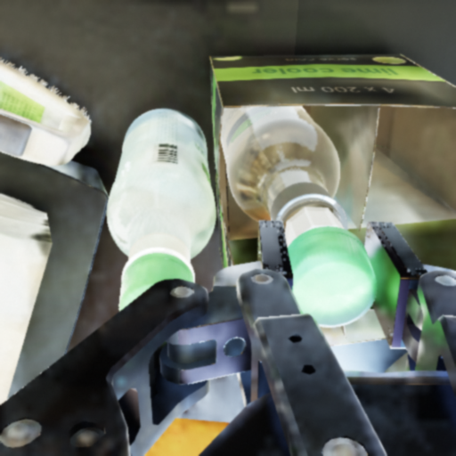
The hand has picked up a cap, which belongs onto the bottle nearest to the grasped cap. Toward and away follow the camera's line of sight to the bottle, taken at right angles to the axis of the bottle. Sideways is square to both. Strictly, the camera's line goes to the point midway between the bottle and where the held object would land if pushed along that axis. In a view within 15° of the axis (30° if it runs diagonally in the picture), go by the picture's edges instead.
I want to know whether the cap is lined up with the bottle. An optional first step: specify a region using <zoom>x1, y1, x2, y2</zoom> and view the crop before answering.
<zoom>250, 190, 380, 320</zoom>
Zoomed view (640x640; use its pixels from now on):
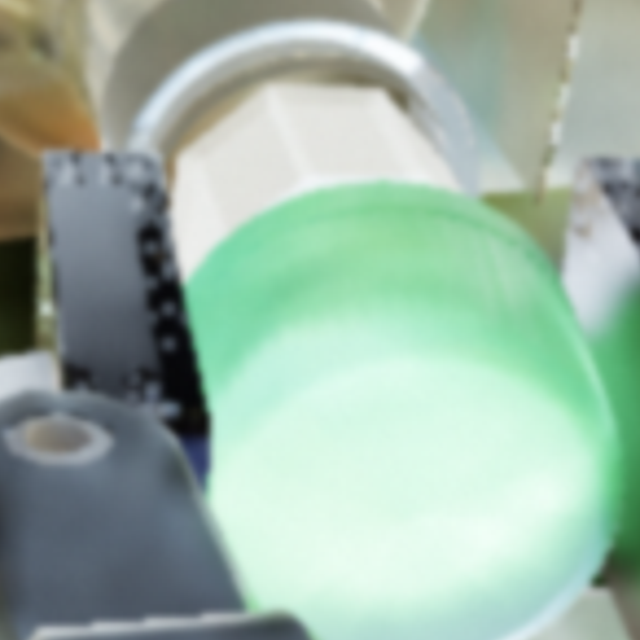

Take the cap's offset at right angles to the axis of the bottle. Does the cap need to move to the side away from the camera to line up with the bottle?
Yes

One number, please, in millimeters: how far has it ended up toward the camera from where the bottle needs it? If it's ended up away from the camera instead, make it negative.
+2.4 mm

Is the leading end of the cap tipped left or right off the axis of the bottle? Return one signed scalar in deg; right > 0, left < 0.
6

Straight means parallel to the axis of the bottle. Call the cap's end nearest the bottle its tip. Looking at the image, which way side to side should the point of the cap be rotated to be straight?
Left

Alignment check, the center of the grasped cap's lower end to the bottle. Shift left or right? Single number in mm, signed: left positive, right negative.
-0.3

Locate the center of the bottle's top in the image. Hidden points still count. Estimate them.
[347, 305]

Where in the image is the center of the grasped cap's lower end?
[366, 356]

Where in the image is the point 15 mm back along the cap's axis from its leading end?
[401, 498]

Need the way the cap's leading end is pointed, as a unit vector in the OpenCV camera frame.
[0.02, -0.49, 0.87]

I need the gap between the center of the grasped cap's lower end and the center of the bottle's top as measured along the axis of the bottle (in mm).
9.9 mm

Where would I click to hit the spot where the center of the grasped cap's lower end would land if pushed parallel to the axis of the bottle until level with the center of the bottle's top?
[330, 278]

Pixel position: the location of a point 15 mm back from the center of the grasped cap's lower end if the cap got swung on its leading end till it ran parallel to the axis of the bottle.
[428, 492]
